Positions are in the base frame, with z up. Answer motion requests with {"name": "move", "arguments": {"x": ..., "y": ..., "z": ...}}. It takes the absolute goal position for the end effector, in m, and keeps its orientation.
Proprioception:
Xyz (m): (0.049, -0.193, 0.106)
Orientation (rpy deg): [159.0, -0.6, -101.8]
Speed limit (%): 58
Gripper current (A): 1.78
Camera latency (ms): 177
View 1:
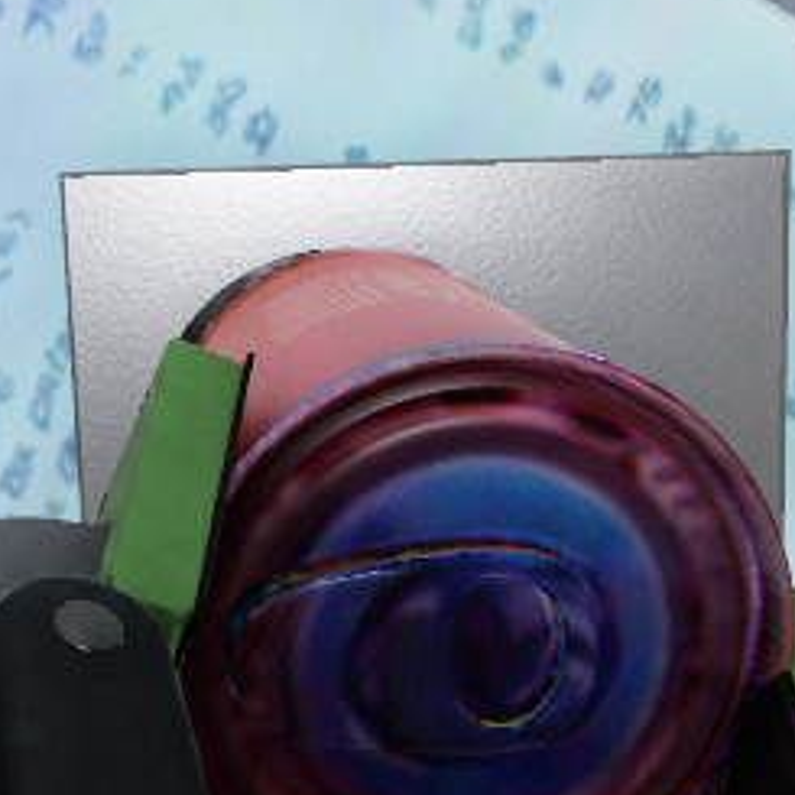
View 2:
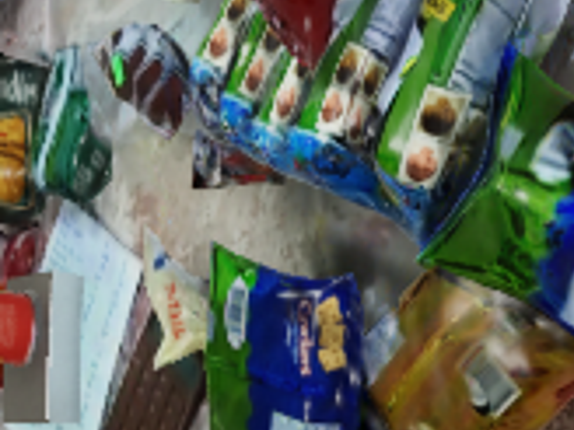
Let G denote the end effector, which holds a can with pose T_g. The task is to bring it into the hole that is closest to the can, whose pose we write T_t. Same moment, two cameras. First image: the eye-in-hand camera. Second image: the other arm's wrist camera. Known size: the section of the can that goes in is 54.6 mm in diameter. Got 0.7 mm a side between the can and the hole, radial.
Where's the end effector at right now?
(0.049, -0.193, 0.106)

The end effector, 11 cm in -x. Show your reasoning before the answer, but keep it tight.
Now at (0.049, -0.193, 0.106)
Move by (-0.110, 0.000, 0.000)
x: 0.049 - 0.110 = -0.061
y: -0.193 + 0.000 = -0.193
z: 0.106 + 0.000 = 0.106
Answer: {"name": "move", "arguments": {"x": -0.061, "y": -0.193, "z": 0.106}}
